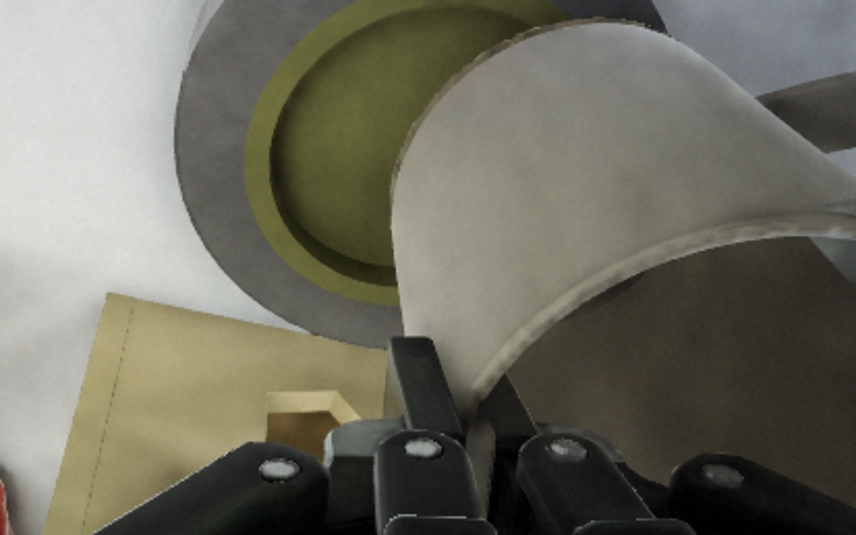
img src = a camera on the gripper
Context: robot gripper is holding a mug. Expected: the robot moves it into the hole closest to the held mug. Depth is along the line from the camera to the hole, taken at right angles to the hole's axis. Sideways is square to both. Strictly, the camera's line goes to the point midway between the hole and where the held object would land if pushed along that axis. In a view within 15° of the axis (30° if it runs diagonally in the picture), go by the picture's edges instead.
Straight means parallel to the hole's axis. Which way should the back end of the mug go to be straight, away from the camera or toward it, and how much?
Away from the camera, 4 degrees.

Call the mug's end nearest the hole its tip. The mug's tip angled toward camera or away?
away

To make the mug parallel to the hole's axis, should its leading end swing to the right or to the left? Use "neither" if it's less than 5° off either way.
neither

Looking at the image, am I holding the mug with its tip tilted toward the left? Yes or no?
Yes

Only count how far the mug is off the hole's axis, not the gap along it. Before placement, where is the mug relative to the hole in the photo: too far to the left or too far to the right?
It's too far to the right.

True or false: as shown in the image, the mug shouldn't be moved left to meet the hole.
False
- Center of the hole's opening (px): [426, 159]
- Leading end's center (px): [555, 185]
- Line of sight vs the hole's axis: 30°
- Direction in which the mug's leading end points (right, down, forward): [-0.05, -0.55, 0.83]
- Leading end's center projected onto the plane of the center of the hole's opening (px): [534, 131]
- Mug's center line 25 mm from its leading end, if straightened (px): [578, 242]
